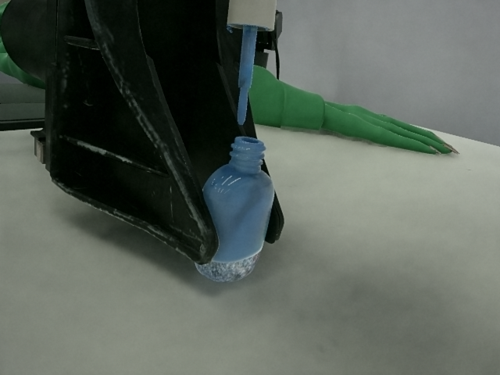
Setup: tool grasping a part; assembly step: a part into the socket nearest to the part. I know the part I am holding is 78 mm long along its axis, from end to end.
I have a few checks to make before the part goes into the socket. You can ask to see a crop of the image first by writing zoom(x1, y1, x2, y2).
zoom(180, 30, 300, 150)
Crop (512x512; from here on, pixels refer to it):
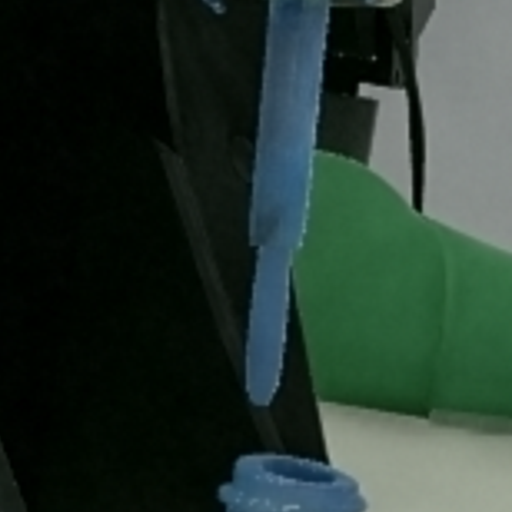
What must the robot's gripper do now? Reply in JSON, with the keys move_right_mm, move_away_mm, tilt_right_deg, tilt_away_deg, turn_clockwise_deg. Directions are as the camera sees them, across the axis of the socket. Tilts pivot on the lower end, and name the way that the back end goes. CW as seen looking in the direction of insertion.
{"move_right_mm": 4.3, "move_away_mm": -9.1, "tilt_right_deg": 4, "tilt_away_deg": -4, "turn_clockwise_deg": 0}
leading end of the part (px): (259, 403)
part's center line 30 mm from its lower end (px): (295, 46)
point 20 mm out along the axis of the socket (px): (342, 232)
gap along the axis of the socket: 3.3 mm
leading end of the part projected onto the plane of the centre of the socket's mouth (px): (253, 439)
